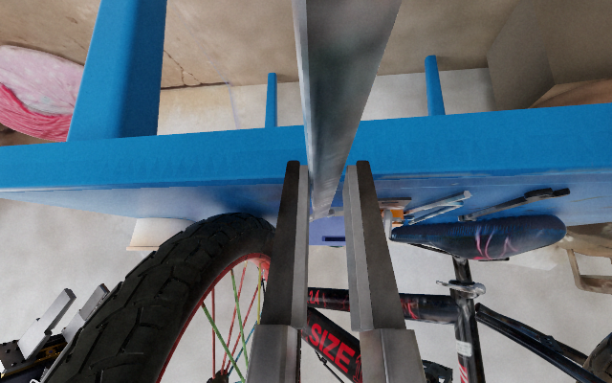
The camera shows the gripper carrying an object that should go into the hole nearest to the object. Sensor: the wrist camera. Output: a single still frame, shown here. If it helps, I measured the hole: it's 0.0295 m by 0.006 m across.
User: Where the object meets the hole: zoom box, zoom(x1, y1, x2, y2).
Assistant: zoom(280, 150, 380, 250)
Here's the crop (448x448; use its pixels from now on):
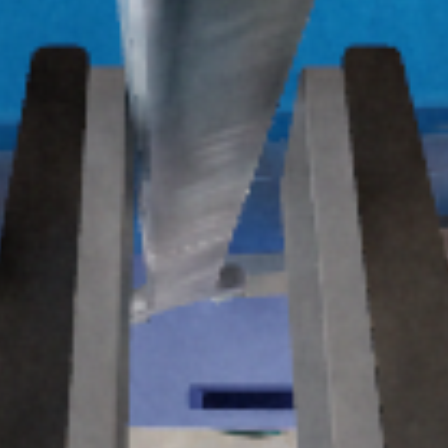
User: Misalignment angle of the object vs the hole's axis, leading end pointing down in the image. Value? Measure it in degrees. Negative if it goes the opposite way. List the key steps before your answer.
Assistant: Leading end at (178, 302)
50 mm back along its center line: (183, 269)
If it were straight, that would be at (143, 264)
The difference has a component of 5.8 px down in the image
At about 5.91 px/mm, that's 5.8 / 5.91 = 1.0 mm
Its back end leans asin(1.0 / 50) = 1° that way, so its leading end points up in the image
Final answer: -1
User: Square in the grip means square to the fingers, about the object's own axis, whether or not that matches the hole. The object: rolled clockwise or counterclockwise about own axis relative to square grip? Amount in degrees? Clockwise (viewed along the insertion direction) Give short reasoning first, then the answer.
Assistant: Across its leading end, its midline runs from (135, 314) to (221, 290)
Square in the fingers, that would run from (134, 301) to (223, 302)
So it's rolled about 16° counterclockwise
Final answer: 16° counterclockwise
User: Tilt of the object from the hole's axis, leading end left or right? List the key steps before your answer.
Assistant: Leading end at (178, 302)
50 mm back along its center line: (183, 269)
If it were straight, that would be at (143, 264)
The difference has a component of 38.8 px right
At about 5.93 px/mm, that's 38.8 / 5.93 = 6.5 mm
Its back end leans asin(6.5 / 50) = 7° that way, so its leading end points left
Final answer: Left
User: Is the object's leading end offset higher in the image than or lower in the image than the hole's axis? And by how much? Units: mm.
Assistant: 18.2 mm higher
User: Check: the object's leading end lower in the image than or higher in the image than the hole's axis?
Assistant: Higher
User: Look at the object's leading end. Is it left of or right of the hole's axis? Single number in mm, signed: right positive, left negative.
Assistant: -11.4
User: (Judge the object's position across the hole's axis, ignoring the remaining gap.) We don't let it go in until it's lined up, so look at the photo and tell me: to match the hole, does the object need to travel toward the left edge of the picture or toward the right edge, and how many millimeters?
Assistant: Toward the right edge, 11.4 mm
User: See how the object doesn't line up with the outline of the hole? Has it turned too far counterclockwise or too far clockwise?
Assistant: counterclockwise
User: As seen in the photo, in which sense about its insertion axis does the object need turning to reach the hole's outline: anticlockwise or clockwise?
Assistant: clockwise
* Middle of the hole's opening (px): (246, 397)
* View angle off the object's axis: 6°
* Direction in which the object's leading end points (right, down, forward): [0.04, 0.22, 0.98]
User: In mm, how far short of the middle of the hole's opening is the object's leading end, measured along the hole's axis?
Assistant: Hard to tell when looking along the axis: about 36 to 64 mm. A side view would settle it.
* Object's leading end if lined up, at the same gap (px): (234, 388)
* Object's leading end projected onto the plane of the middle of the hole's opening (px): (199, 324)
